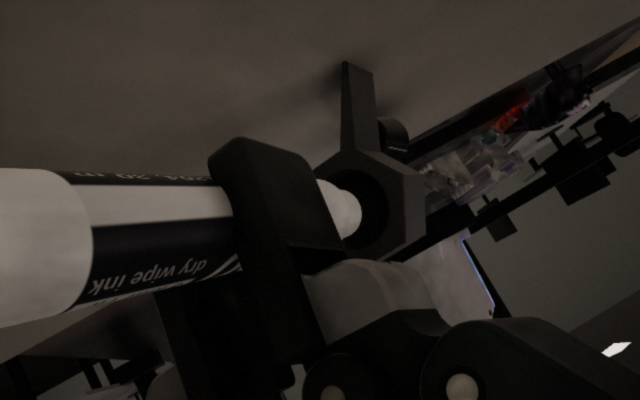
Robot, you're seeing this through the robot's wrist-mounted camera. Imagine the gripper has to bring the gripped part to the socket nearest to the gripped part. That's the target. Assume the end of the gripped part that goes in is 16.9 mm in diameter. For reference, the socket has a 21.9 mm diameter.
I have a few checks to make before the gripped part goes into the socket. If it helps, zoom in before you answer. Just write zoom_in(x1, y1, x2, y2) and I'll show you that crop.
zoom_in(200, 70, 530, 400)
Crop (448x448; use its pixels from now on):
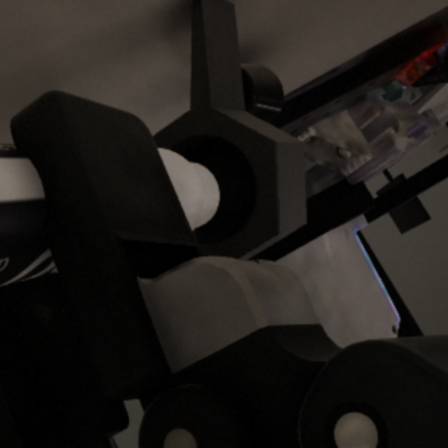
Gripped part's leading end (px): (189, 195)
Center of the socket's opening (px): (203, 189)
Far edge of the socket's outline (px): (153, 197)
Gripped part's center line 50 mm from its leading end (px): (26, 211)
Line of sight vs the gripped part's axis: 25 deg
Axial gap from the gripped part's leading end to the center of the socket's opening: 14.9 mm
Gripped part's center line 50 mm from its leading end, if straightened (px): (46, 217)
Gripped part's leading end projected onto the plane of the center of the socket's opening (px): (216, 190)

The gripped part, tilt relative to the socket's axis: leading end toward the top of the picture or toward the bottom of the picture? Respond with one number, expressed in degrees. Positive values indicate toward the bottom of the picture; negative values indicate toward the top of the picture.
1

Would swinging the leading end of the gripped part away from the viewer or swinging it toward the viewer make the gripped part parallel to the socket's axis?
Away

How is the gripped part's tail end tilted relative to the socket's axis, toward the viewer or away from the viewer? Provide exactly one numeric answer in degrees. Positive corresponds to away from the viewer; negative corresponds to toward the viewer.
3

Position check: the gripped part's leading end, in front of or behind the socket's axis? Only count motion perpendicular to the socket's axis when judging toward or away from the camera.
In front

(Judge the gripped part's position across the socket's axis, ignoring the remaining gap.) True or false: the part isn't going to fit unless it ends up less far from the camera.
False

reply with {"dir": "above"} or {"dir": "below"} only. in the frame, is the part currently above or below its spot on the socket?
{"dir": "below"}
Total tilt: 3 deg
